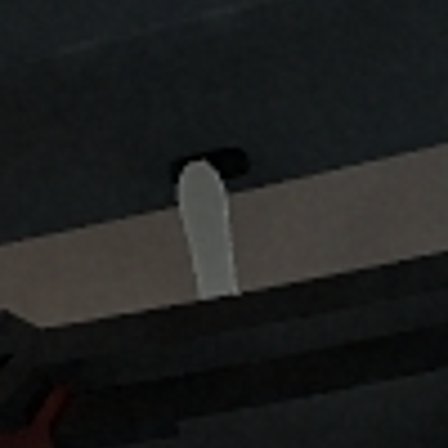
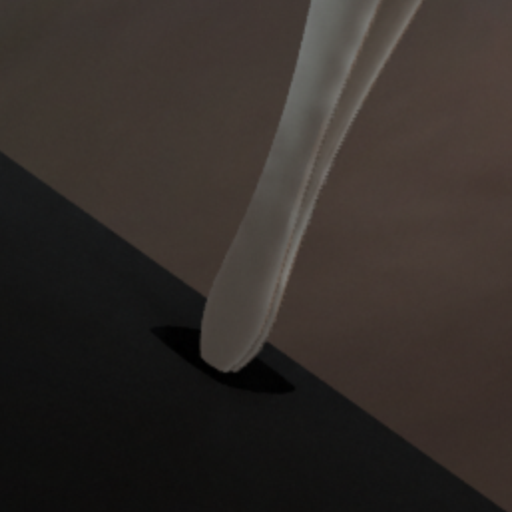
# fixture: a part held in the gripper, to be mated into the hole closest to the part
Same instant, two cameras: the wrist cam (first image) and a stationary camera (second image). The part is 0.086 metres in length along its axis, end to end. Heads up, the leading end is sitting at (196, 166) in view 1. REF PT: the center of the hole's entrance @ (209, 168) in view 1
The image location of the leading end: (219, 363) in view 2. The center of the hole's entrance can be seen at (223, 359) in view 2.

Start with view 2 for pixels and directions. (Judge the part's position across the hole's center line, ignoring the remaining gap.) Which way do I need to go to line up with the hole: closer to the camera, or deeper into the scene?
Deeper into the scene.
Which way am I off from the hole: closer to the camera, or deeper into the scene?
Closer to the camera.
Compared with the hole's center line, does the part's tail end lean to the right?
No
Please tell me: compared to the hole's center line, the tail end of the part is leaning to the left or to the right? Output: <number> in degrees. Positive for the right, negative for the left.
-3.7
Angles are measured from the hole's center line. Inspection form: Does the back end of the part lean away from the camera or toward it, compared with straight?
The back end leans 2.3° toward the camera.
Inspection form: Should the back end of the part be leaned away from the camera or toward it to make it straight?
The back end should be leaned 2.3° away from the camera.
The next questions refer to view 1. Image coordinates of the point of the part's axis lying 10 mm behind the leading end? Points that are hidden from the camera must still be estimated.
(208, 231)
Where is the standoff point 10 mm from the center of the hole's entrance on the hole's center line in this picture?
(220, 235)
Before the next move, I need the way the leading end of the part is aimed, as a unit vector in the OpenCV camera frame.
[-0.16, -0.81, 0.56]
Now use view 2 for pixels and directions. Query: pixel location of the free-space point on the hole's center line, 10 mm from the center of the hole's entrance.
(275, 252)
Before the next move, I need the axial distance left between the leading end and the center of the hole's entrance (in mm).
0.2 mm
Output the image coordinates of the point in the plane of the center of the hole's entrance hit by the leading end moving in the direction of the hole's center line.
(218, 366)
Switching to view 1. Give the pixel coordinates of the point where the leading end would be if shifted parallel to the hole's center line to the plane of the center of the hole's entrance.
(196, 165)
